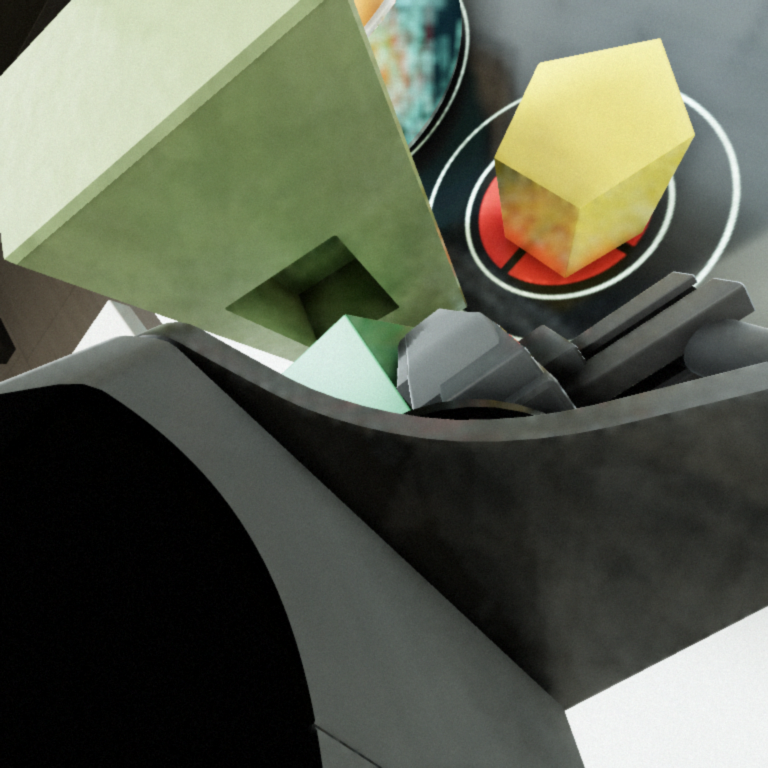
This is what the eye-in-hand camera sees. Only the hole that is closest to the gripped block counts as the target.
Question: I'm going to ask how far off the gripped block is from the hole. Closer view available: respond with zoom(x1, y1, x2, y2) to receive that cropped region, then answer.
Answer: zoom(60, 160, 430, 530)
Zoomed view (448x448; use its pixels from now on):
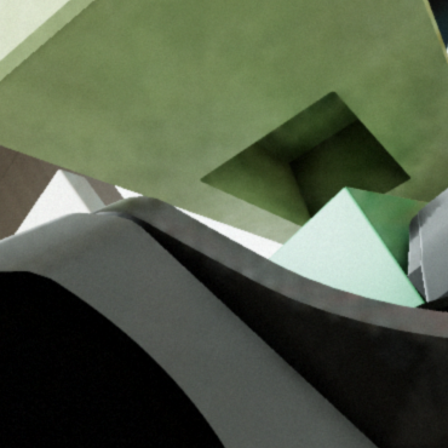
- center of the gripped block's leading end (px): x=350, y=237
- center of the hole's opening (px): x=322, y=179
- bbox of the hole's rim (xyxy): [198, 90, 411, 233]
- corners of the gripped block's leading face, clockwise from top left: x=239, y=284, x=344, y=184, x=432, y=202, x=353, y=268
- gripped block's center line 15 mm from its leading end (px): x=391, y=299
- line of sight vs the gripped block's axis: 73°
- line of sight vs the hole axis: 60°
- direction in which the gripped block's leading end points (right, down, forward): [-0.55, -0.81, 0.18]
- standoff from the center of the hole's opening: 13.9 mm
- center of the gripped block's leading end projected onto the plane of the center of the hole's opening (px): x=325, y=178

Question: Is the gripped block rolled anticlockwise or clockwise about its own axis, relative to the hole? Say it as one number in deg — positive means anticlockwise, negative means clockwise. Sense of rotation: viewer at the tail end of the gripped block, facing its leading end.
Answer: 10

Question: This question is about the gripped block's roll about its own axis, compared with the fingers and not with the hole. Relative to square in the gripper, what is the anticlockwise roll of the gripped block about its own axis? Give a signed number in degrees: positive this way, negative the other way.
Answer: 7

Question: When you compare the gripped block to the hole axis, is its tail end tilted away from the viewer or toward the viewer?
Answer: away

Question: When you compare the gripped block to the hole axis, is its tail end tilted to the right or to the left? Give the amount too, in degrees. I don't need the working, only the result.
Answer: right, 10°

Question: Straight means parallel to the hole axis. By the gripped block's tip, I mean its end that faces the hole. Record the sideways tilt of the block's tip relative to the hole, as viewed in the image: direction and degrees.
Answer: Left, 10°
